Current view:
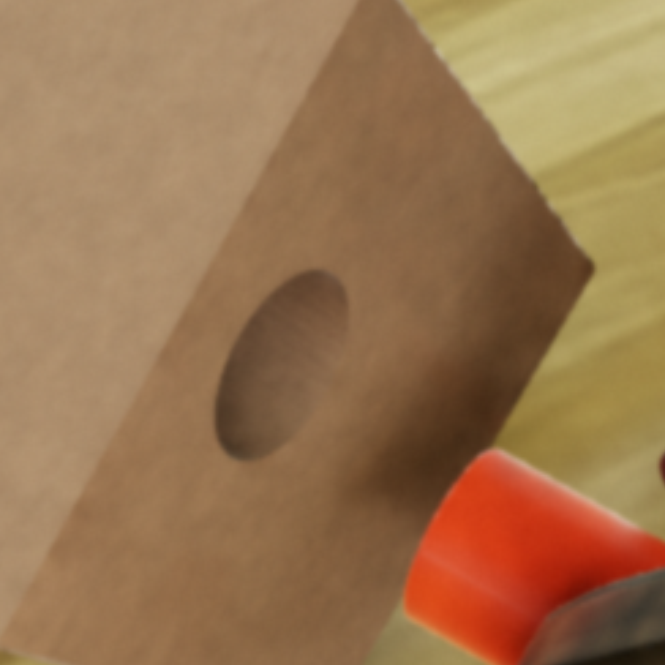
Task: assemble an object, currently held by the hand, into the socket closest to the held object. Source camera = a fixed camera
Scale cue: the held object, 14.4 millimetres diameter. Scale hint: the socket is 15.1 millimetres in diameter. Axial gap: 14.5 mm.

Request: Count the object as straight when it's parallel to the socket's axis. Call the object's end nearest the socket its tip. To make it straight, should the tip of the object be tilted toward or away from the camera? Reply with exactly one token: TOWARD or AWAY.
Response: AWAY
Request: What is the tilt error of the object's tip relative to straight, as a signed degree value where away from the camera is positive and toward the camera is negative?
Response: -8°
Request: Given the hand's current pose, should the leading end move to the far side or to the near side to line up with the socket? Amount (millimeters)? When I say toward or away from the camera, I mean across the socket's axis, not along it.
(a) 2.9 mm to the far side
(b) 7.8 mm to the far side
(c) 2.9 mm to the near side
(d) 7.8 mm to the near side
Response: d
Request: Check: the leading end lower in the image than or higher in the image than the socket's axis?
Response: lower
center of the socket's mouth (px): [283, 367]
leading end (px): [451, 533]
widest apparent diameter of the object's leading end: 193 px
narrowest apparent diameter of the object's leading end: 47 px
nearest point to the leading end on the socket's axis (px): [442, 465]
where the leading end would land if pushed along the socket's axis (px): [301, 439]
